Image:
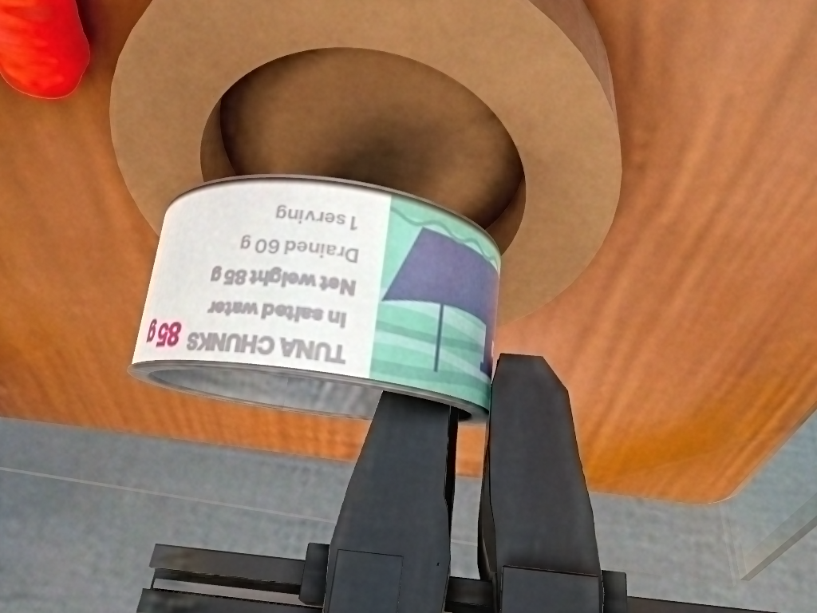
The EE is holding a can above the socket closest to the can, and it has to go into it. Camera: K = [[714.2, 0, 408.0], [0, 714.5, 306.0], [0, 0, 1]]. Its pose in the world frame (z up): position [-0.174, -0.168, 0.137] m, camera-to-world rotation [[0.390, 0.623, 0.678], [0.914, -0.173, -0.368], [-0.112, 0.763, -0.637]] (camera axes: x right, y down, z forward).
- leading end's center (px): (337, 242)
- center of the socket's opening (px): (362, 195)
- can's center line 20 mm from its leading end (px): (322, 340)
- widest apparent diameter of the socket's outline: 330 px
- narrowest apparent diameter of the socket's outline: 247 px
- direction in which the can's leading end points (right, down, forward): [0.11, -0.96, 0.24]
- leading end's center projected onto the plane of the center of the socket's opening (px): (349, 194)
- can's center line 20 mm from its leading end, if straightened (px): (317, 320)
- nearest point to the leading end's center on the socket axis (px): (350, 244)
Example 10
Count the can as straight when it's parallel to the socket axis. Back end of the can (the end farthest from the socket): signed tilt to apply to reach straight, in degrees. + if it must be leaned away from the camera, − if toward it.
-25.1°
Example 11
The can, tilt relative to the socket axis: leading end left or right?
left
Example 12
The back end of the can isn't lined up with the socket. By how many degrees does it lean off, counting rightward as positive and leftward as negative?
+5.0°
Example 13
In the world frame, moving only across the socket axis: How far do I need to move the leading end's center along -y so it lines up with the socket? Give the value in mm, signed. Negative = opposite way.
-2.5
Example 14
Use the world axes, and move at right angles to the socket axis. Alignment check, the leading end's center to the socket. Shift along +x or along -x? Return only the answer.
+x
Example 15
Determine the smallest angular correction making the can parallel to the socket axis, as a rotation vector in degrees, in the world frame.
[-11, -23, 0]
